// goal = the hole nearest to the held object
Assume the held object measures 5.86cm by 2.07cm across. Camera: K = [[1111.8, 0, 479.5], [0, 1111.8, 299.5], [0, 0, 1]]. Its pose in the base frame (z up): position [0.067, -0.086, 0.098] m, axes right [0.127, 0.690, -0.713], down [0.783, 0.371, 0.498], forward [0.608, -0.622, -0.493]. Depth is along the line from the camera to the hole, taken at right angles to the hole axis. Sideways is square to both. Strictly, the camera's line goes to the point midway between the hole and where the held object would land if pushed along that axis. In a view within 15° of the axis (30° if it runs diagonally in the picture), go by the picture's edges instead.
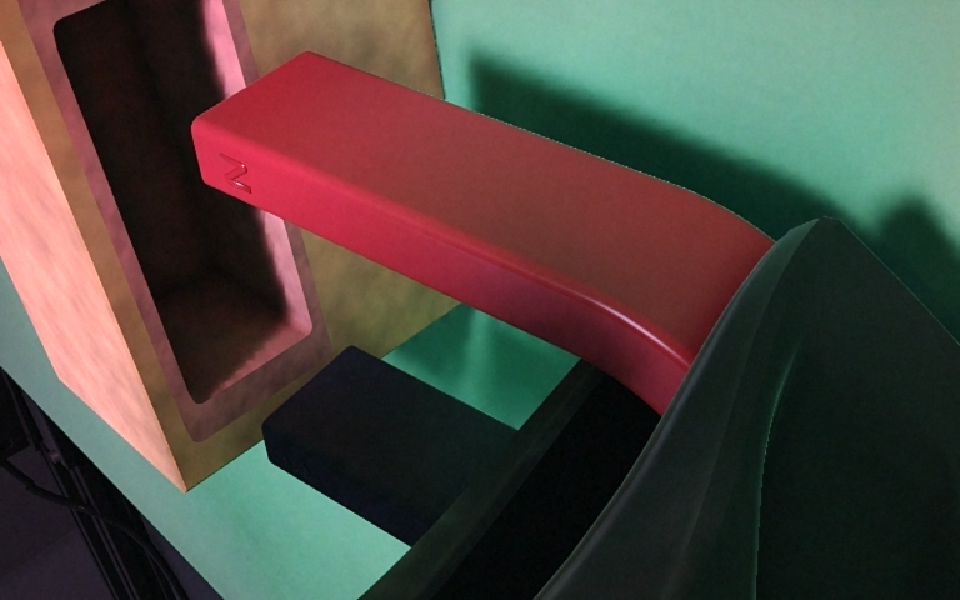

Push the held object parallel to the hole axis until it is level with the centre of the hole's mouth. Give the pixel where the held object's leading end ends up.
x=237, y=244
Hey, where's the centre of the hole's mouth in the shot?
x=201, y=202
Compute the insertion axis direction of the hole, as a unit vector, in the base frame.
[0.00, -1.00, 0.00]
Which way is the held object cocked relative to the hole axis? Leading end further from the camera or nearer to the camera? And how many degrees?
11.6 degrees nearer
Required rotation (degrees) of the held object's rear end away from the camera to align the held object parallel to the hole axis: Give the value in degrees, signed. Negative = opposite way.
-11.6
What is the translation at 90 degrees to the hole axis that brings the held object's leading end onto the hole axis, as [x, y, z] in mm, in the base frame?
[-8.8, 0.0, 3.2]
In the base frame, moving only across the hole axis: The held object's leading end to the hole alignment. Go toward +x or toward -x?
-x
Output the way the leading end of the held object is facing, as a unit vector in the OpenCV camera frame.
[-0.81, -0.37, 0.45]
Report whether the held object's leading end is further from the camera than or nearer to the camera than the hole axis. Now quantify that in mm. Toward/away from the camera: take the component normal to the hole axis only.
9 mm further
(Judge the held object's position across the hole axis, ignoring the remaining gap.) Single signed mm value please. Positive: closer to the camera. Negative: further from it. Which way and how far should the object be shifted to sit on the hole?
9
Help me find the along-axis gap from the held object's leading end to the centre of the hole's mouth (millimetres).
11
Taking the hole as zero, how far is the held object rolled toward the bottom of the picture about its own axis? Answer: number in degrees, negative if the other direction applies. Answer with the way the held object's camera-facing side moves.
-1.0
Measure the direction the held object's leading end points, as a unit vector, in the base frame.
[-0.12, -0.98, 0.17]
